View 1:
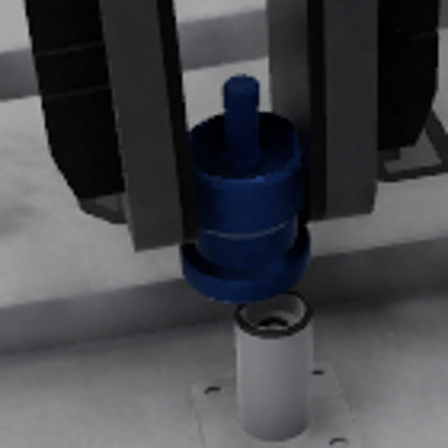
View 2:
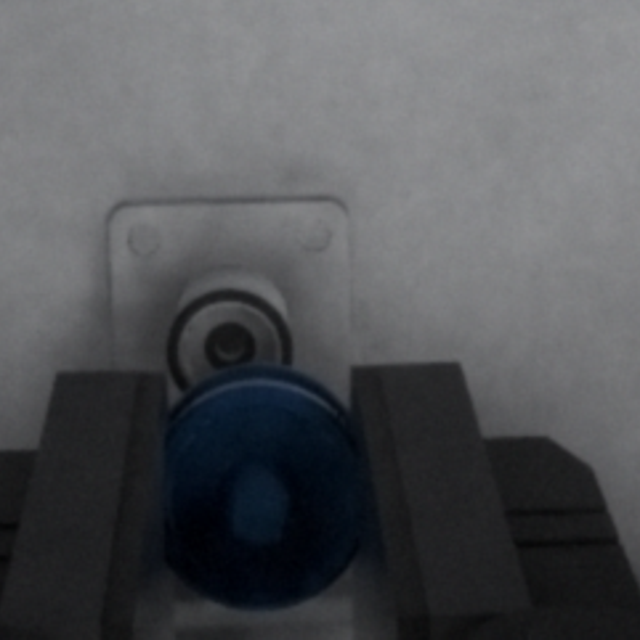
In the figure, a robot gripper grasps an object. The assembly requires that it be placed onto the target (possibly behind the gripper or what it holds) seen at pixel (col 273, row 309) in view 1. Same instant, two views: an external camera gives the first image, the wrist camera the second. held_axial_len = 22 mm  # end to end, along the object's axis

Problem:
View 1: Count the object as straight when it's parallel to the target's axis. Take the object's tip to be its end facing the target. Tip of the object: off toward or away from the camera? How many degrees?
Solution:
Away, 4°

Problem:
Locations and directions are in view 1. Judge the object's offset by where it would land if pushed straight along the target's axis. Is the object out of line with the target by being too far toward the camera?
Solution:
No

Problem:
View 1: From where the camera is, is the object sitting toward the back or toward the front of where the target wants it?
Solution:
back

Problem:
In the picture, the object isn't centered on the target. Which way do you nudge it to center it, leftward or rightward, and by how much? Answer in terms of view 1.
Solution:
Rightward, 2.9 mm
